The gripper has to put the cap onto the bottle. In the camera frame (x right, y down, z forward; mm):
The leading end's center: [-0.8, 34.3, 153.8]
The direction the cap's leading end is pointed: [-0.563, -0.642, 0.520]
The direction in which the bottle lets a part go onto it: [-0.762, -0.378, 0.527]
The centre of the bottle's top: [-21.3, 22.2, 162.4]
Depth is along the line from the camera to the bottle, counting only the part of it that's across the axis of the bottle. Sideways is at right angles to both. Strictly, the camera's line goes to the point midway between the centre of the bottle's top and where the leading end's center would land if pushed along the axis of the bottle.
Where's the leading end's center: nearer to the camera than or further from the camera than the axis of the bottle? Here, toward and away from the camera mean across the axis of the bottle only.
further

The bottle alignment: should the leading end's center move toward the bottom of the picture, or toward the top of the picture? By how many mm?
up, 0.5 mm

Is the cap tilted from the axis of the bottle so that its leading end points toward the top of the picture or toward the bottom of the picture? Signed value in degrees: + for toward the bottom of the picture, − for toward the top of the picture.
-19
